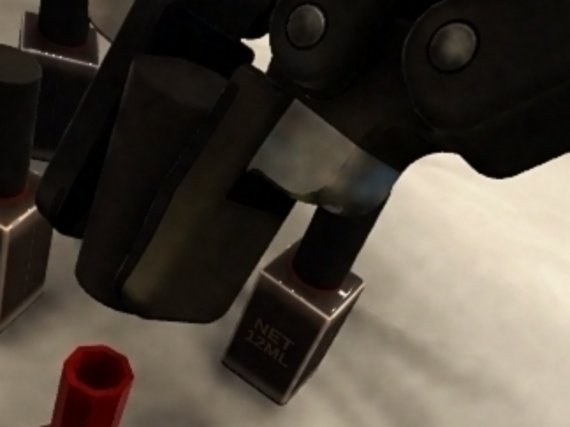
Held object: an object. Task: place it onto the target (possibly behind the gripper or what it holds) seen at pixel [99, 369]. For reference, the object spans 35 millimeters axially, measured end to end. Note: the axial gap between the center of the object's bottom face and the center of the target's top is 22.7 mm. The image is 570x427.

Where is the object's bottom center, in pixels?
[126, 283]
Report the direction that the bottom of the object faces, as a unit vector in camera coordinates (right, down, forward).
[-0.39, 0.72, 0.57]
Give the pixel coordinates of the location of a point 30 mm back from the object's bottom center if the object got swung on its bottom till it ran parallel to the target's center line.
[169, 127]
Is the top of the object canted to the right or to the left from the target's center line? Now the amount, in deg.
right, 2°
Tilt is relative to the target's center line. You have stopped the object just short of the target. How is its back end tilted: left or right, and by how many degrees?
Right, 2°
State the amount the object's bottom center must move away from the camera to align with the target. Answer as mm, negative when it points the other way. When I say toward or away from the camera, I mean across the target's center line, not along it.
0.2
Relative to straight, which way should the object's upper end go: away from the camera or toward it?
Its upper end should go toward the camera.
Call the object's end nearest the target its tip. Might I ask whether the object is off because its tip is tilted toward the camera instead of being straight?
Yes
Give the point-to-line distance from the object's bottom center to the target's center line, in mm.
0.7 mm
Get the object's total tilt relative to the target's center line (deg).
10°
